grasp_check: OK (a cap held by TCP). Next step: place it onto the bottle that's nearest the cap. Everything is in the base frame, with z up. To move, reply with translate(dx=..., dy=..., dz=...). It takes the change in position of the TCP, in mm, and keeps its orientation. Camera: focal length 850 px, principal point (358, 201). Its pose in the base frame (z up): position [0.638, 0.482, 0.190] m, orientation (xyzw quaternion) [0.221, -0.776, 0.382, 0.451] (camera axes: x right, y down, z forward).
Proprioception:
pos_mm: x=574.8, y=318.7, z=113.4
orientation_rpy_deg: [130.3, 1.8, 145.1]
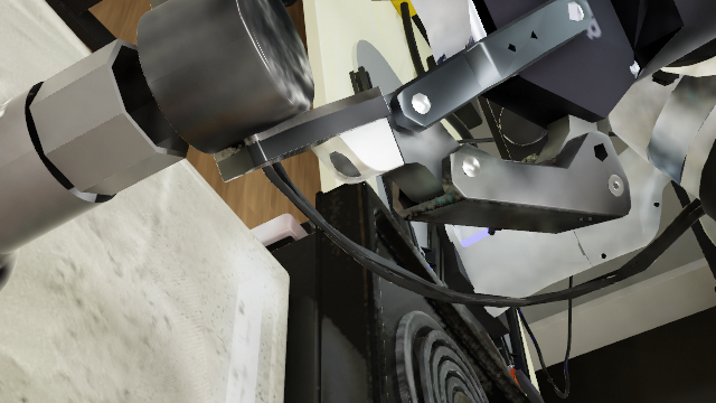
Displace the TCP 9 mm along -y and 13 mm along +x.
translate(dx=13.0, dy=-9.0, dz=0.0)
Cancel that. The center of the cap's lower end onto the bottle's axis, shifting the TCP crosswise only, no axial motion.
translate(dx=1.5, dy=3.3, dz=0.0)
